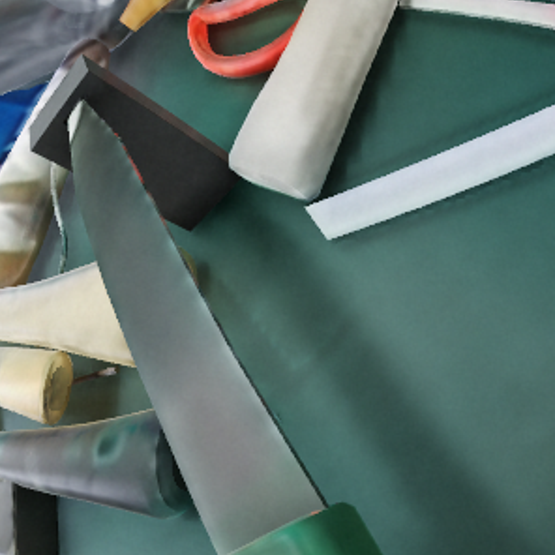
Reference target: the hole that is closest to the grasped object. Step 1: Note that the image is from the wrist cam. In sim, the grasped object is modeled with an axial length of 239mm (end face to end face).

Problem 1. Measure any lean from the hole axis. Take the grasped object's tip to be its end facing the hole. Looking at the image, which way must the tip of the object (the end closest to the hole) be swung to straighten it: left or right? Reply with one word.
right

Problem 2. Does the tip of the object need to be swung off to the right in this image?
Yes.

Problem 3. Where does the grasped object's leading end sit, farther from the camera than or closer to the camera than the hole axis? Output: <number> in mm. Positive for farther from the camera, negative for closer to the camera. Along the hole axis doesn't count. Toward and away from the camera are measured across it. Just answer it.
0.0
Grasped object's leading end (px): x=76, y=110
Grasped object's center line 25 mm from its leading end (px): x=95, y=147
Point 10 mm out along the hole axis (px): x=80, y=124
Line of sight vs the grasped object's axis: 26.3 degrees
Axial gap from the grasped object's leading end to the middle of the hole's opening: 0.1 mm
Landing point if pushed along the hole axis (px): x=76, y=110
